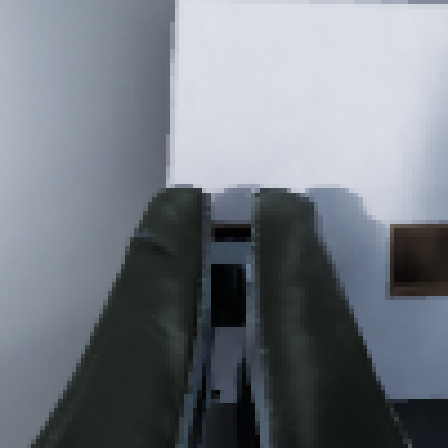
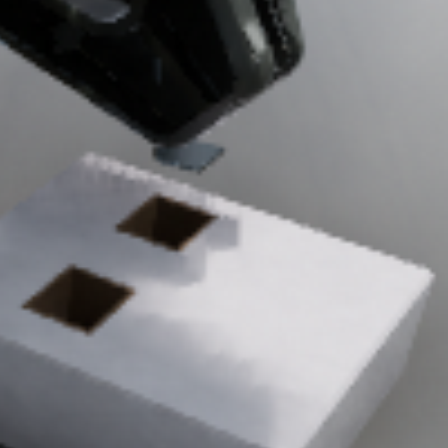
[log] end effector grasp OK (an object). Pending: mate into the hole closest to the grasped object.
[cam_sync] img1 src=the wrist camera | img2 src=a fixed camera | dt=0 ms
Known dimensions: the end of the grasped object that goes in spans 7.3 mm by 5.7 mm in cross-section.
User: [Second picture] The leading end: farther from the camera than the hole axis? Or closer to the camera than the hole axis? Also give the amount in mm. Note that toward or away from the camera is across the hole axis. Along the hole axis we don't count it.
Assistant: farther, 3.1 mm
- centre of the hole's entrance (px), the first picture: (255, 260)
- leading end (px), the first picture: (227, 266)
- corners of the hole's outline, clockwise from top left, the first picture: (214, 226), (298, 228), (296, 294), (211, 293)
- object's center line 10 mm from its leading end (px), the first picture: (227, 289)
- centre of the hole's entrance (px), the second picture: (167, 222)
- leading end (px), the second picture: (189, 157)
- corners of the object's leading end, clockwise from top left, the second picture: (152, 163), (180, 142), (225, 152), (198, 173)
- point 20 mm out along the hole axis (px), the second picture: (193, 48)
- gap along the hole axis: 6.5 mm
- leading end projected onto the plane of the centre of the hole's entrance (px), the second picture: (181, 210)
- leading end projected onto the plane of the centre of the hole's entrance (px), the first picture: (222, 259)
